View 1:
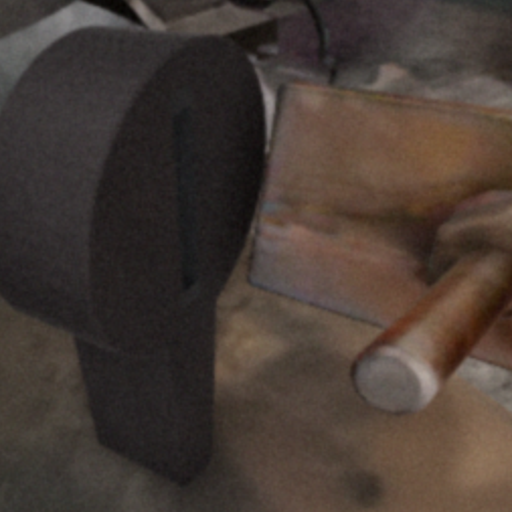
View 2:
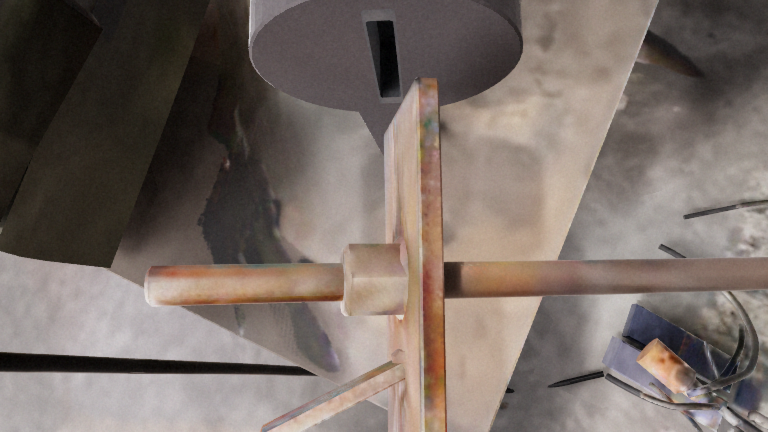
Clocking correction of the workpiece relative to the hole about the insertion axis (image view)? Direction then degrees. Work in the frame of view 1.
CCW 13 deg
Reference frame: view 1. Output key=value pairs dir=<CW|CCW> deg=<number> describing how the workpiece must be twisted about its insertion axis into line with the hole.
dir=CCW deg=13
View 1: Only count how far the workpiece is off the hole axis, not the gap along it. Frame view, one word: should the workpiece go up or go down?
down
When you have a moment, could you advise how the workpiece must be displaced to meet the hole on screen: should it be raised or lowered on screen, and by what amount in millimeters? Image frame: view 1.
Lowered, 8.4 mm
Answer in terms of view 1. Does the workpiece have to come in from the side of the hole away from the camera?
Yes
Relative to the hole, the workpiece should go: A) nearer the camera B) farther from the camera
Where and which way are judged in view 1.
A
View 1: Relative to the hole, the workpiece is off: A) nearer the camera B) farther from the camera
B
